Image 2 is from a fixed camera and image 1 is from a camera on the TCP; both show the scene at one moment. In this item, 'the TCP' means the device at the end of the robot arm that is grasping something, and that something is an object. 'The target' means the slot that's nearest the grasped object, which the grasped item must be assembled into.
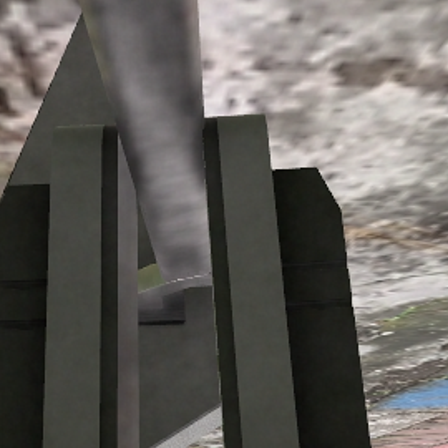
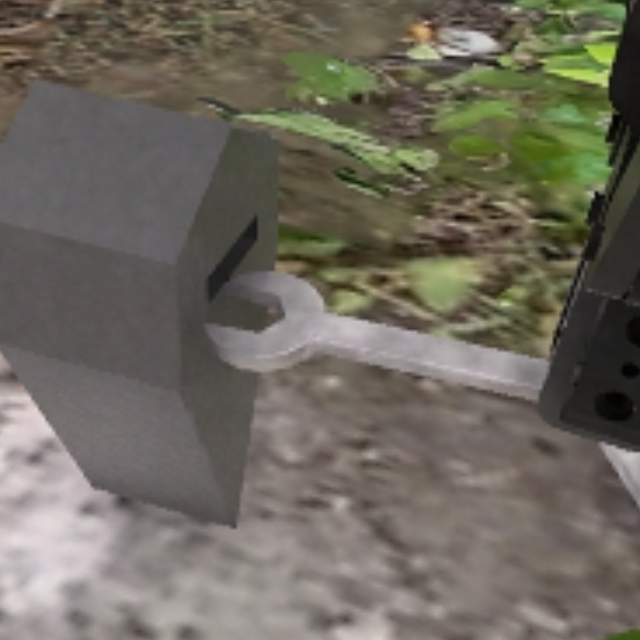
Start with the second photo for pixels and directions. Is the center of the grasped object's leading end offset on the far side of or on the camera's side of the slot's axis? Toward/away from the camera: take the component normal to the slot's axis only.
Camera's side
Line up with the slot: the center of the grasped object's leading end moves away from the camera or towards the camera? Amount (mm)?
Away, 9.6 mm
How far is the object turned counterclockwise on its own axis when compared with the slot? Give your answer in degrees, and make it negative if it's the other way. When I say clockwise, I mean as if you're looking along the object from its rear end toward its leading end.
9
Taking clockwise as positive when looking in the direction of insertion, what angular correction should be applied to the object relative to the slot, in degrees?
9°
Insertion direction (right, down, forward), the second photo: [-0.96, -0.24, 0.14]
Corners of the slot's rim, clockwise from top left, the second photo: [257, 213], [257, 239], [207, 306], [206, 279]
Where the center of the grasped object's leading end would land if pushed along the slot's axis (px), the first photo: [191, 295]
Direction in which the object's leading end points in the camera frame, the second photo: [-0.97, -0.21, 0.15]
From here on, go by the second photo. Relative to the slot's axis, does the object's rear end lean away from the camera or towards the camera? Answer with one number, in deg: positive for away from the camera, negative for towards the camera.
0
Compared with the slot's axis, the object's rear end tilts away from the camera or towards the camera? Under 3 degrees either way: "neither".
neither
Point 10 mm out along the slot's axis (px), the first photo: [111, 297]
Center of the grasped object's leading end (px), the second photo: [214, 308]
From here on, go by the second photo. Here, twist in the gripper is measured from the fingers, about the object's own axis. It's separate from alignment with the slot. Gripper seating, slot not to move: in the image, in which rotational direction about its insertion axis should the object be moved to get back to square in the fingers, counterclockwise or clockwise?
Clockwise
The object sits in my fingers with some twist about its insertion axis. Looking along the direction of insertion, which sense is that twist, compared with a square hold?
Counterclockwise
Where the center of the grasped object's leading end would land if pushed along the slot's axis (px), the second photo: [204, 305]
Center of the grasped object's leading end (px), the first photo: [190, 293]
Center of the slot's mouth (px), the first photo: [116, 309]
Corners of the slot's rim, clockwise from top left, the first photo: [48, 294], [184, 290], [185, 324], [47, 328]
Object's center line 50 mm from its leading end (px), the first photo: [178, 220]
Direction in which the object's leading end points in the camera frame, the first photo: [-0.02, 0.27, 0.96]
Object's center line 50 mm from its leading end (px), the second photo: [471, 364]
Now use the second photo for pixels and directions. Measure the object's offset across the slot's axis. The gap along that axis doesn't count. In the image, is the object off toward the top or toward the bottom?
Bottom
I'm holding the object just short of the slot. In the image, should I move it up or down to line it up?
up
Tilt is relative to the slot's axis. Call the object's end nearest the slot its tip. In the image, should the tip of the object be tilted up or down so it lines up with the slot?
up
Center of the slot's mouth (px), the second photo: [233, 258]
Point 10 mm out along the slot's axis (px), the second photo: [280, 269]
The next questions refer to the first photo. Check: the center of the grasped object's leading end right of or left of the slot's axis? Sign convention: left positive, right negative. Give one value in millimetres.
-13.8
